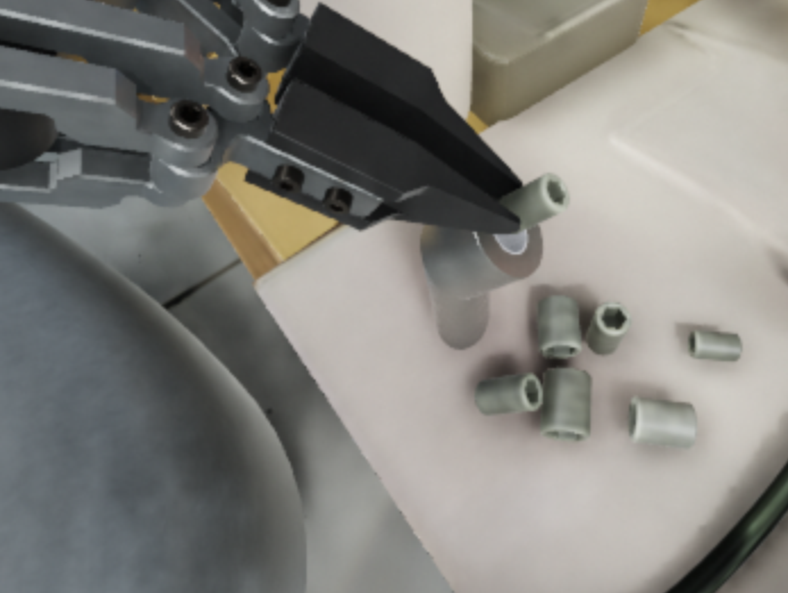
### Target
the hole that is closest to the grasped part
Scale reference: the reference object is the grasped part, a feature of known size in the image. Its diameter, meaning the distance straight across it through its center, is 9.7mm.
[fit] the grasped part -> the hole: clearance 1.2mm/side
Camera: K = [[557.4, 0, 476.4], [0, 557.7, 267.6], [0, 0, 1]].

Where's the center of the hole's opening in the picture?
(510, 230)

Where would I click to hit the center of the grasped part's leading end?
(507, 216)

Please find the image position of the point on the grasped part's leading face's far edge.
(519, 211)

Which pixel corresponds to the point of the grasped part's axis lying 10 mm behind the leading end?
(536, 202)

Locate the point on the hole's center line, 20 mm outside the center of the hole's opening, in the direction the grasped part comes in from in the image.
(570, 202)

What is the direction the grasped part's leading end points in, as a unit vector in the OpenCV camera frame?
[-0.64, 0.29, 0.71]

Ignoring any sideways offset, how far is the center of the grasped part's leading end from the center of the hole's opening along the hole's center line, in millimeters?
4.6 mm

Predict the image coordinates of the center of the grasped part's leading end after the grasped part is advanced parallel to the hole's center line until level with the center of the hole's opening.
(495, 222)

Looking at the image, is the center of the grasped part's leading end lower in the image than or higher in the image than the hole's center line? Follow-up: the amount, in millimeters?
3.4 mm higher

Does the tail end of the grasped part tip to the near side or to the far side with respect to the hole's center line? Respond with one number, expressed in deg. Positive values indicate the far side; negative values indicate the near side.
-2

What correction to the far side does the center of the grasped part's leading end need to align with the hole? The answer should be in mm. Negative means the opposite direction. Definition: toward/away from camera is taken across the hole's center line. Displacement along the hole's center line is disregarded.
4.3

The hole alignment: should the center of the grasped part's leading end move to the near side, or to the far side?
far side

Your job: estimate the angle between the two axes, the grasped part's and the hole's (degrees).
2
